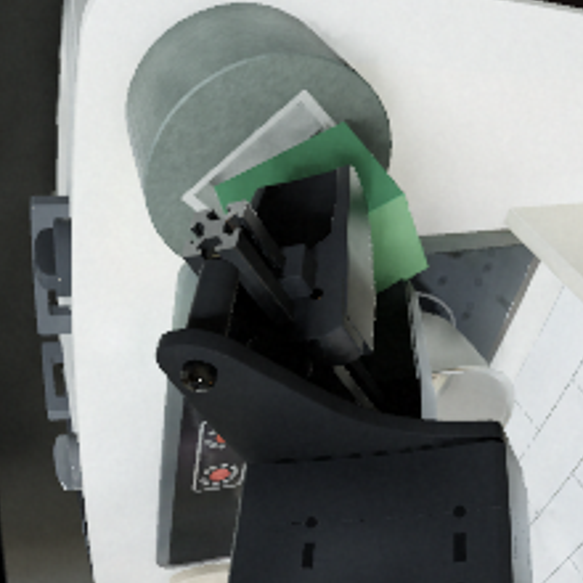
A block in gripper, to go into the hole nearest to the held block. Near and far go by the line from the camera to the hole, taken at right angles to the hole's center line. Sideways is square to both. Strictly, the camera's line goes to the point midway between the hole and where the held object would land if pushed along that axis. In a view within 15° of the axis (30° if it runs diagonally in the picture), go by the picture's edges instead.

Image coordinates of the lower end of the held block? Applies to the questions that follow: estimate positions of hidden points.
(295, 189)

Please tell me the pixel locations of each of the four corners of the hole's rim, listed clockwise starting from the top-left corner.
(192, 195), (300, 100), (352, 158), (252, 243)

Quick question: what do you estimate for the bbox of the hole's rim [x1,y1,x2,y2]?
[192, 100, 352, 243]

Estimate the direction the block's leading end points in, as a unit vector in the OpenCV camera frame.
[-0.36, -0.46, 0.81]

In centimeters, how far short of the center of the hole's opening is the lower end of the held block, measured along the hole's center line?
1.0 cm

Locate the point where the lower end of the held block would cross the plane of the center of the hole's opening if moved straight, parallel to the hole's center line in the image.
(283, 170)

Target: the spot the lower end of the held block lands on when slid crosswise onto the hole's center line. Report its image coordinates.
(286, 195)

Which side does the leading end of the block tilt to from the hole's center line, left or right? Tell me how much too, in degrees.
right, 0.9°

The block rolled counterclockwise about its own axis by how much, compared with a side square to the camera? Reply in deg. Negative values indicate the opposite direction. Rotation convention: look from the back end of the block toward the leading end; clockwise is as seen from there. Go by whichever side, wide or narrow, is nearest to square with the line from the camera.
-4.6

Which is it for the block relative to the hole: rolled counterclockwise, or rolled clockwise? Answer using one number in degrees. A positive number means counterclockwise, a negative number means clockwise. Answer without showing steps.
-16.8

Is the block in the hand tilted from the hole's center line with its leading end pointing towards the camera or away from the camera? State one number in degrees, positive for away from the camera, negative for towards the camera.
1.4

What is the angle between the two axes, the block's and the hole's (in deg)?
1.6°
